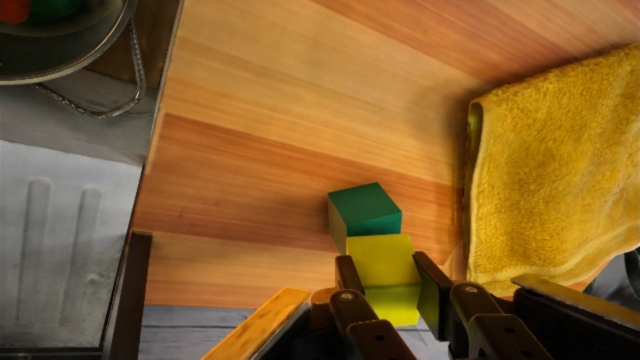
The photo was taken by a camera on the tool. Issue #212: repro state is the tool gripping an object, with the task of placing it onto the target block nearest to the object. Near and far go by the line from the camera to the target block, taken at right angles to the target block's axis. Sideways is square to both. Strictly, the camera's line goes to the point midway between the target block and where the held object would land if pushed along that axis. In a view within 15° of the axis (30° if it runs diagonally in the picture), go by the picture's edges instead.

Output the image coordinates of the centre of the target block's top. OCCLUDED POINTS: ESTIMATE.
[374, 241]

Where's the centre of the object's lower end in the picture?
[375, 256]

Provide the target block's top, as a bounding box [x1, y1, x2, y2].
[346, 211, 403, 269]

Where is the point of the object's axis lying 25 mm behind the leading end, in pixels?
[385, 299]

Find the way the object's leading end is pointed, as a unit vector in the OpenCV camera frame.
[-0.05, -0.58, 0.81]

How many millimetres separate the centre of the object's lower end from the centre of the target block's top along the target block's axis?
6 mm

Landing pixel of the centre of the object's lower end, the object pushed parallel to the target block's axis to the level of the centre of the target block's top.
[370, 247]

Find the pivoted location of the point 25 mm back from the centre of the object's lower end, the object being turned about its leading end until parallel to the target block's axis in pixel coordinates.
[399, 295]

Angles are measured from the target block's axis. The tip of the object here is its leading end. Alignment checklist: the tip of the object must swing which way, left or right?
left

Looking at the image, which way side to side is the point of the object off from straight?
Right

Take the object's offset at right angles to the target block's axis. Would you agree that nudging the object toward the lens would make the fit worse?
No

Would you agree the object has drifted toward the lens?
No

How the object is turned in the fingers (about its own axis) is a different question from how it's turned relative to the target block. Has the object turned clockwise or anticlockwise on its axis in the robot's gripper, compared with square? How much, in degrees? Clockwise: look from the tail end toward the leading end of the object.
Anticlockwise, 1.8 deg
